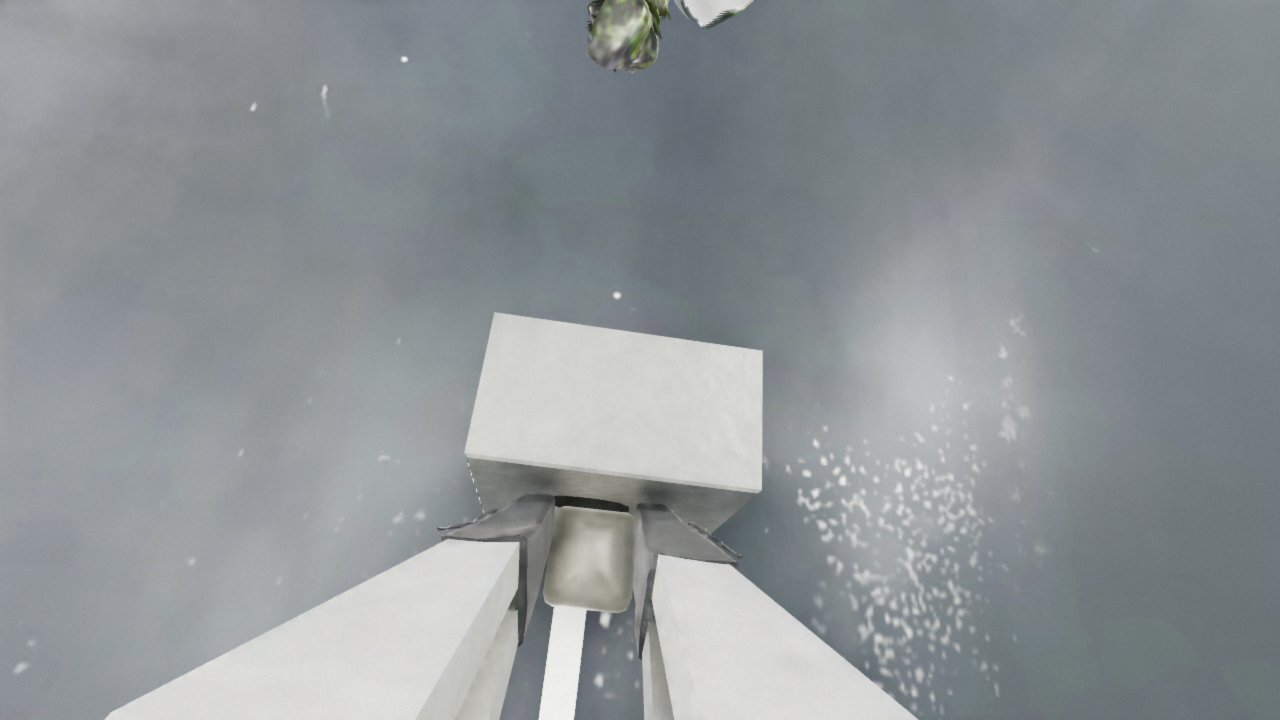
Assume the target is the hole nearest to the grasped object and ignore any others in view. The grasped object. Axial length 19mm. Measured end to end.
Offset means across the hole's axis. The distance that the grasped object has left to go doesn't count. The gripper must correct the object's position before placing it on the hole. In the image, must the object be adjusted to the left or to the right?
To the left
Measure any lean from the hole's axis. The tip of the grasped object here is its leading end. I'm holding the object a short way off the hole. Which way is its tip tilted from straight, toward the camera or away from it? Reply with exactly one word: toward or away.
away
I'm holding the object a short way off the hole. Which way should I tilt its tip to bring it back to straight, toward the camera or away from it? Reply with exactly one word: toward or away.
toward
